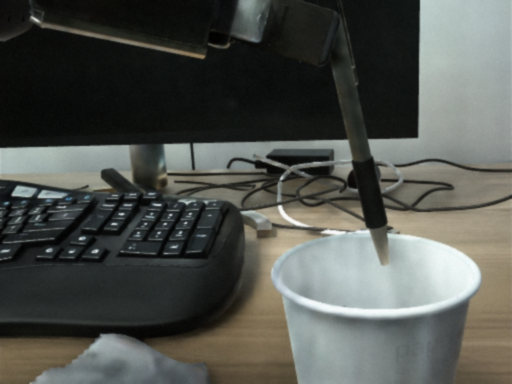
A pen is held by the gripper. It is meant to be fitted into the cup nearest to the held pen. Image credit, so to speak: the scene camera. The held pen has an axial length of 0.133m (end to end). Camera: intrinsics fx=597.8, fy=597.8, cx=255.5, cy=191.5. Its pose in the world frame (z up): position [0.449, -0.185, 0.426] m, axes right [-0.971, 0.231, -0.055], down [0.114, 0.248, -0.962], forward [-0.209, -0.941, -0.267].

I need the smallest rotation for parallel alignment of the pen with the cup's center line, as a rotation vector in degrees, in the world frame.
[-3, -11, 0]
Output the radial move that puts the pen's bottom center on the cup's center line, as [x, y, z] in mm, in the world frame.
[5.4, -1.1, 0.0]
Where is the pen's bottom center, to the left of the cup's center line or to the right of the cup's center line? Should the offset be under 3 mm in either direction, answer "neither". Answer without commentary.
right
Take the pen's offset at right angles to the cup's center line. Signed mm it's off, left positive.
-5 mm
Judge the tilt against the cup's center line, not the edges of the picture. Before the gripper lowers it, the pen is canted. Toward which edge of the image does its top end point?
Left
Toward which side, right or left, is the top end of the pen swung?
left
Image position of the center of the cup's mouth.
(372, 266)
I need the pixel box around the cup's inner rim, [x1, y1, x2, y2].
[278, 234, 472, 309]
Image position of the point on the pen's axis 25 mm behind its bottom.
(373, 210)
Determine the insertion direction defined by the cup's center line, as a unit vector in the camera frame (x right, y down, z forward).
[0.05, 0.96, 0.27]
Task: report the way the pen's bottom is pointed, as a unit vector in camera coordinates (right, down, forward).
[0.26, 0.93, 0.26]
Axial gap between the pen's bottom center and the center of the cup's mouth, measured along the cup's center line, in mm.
1 mm
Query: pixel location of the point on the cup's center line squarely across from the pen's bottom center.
(372, 264)
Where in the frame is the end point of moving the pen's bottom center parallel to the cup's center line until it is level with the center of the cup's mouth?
(385, 265)
